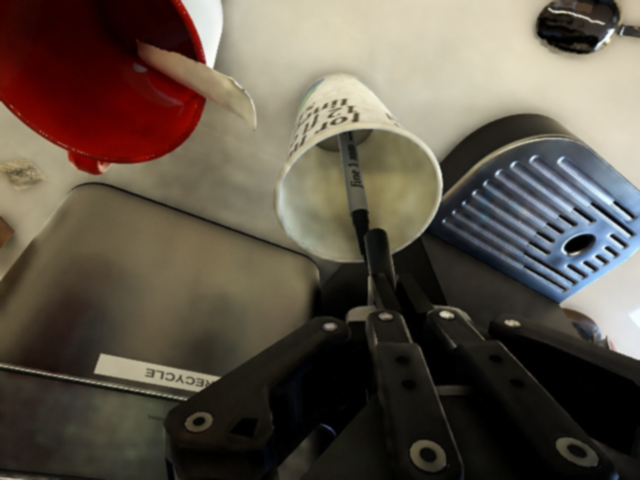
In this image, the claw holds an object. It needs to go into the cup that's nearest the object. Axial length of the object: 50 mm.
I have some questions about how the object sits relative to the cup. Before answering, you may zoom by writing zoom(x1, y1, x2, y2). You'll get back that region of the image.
zoom(190, 50, 520, 380)
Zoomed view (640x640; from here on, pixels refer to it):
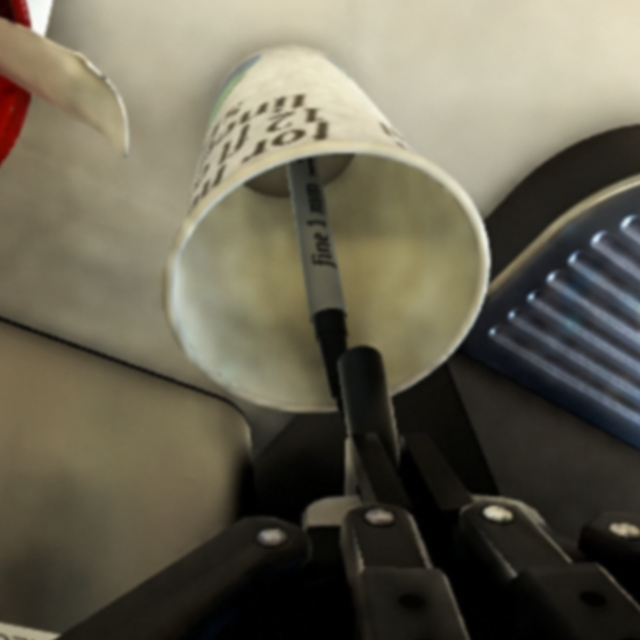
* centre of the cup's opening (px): (326, 298)
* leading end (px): (360, 362)
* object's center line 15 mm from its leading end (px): (367, 401)
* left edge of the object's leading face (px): (338, 367)
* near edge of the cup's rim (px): (290, 160)
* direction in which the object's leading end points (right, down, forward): [-0.01, -0.67, 0.74]
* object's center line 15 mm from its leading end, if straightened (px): (370, 400)
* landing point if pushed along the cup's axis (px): (351, 328)
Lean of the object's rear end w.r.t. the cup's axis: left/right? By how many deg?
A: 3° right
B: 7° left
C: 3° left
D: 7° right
C
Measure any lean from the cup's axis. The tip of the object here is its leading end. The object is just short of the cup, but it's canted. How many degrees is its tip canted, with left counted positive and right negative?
-3°
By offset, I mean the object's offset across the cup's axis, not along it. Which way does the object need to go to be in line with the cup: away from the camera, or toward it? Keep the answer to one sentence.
It needs to go toward the camera.
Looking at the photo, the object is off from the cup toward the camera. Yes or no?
No
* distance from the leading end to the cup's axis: 13.2 mm
